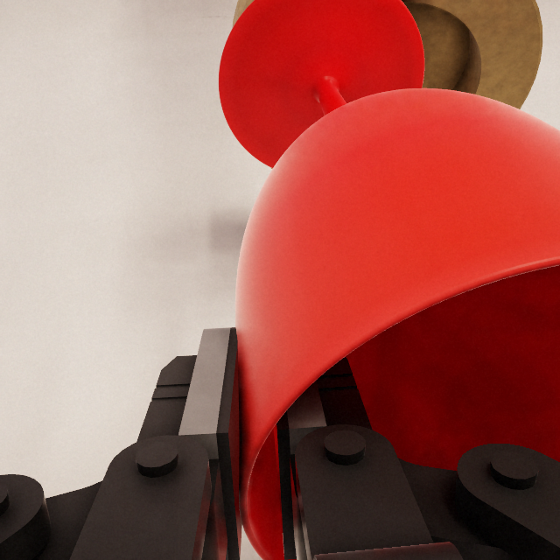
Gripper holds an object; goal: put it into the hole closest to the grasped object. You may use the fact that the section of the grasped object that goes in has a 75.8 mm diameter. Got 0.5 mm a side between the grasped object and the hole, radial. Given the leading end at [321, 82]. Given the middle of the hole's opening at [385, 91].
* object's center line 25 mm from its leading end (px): [335, 109]
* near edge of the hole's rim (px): [369, 7]
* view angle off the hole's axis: 40°
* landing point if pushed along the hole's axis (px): [316, 55]
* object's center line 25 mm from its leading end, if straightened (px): [330, 127]

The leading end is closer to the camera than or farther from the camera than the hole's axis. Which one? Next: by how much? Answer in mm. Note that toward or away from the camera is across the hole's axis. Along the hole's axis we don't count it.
26 mm closer

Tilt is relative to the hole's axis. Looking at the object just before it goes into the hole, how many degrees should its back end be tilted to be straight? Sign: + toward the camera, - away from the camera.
-15°

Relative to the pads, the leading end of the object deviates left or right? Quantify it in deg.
4° left
